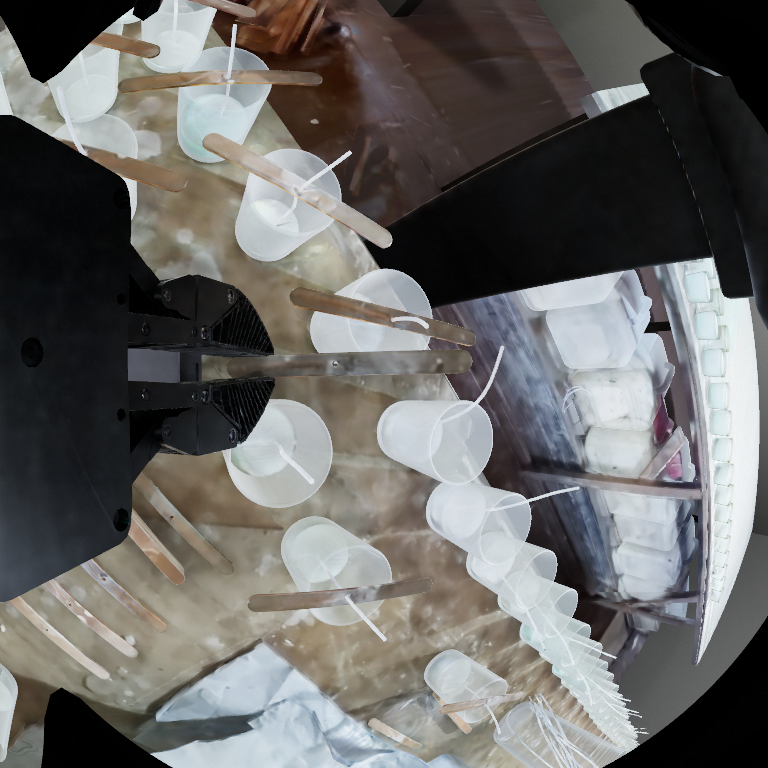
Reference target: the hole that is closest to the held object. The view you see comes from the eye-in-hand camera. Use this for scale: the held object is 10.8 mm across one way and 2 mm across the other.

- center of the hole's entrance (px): (197, 375)
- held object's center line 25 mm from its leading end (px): (272, 366)
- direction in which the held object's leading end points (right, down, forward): [-0.99, 0.02, 0.10]
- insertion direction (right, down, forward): [-1.00, 0.01, 0.01]
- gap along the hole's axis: 16.5 mm
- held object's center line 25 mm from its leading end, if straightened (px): (273, 366)
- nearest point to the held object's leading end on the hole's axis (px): (225, 374)
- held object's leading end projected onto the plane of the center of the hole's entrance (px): (198, 368)

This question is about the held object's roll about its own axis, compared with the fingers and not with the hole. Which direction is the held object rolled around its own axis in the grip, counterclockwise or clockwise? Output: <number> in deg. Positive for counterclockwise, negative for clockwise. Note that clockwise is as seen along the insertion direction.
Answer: -1

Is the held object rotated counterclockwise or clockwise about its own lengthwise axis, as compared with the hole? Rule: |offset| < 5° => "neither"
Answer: neither

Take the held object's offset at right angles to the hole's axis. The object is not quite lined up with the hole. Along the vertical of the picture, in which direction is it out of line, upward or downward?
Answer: Upward

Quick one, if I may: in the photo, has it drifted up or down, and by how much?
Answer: Up, 3.2 mm

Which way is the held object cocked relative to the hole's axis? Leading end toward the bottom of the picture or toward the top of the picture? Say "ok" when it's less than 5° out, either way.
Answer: ok

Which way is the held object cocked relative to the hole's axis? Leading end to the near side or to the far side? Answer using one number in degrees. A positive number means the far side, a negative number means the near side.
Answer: 6
